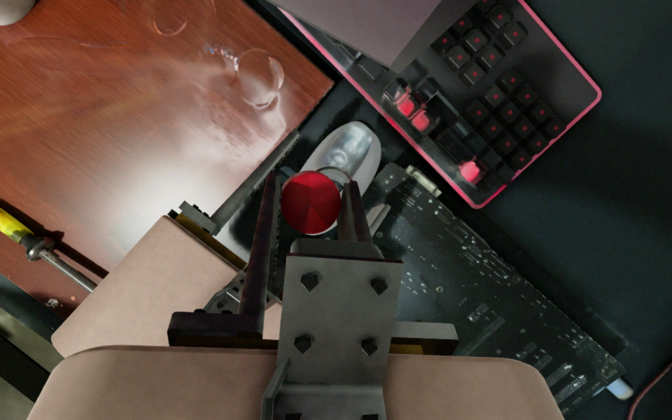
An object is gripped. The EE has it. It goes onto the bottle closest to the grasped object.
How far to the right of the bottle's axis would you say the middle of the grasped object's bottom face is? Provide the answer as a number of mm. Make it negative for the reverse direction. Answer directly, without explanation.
-10.1

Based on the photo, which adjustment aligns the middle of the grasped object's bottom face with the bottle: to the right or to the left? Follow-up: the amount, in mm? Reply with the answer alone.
10.1 mm right

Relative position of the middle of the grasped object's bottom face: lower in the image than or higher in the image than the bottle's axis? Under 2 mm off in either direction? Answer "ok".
ok

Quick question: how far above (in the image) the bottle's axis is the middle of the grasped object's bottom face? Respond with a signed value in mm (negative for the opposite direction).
-0.5

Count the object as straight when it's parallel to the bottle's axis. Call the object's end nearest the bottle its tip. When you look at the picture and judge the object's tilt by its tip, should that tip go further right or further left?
The tip should go further right.

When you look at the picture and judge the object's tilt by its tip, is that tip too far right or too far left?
The tip is too far left.
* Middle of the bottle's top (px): (328, 197)
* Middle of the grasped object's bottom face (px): (309, 199)
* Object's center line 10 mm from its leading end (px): (310, 202)
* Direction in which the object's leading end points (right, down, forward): [-0.12, -0.14, 0.98]

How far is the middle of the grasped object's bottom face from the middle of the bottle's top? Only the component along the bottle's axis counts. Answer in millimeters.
Hard to tell when looking along the axis: about 0 to 18 mm. A look from the side would settle it.
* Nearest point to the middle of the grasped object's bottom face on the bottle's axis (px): (328, 198)
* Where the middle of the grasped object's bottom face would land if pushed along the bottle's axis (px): (310, 197)
